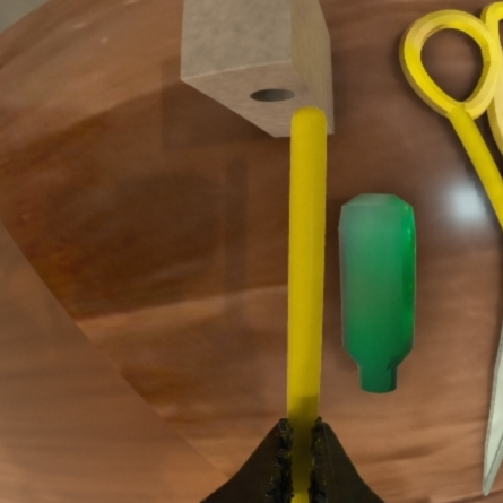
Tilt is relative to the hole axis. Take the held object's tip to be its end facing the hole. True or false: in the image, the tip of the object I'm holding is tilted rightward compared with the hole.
True
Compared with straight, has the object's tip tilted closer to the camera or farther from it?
Farther from the camera.
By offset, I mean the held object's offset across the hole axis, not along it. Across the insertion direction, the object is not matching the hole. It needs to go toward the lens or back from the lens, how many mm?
Back from the lens, 6.5 mm.
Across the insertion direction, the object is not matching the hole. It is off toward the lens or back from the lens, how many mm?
Toward the lens, 6.5 mm.
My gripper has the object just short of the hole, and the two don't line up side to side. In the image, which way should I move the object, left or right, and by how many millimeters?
Left, 8.6 mm
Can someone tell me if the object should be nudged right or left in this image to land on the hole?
It should be nudged left.
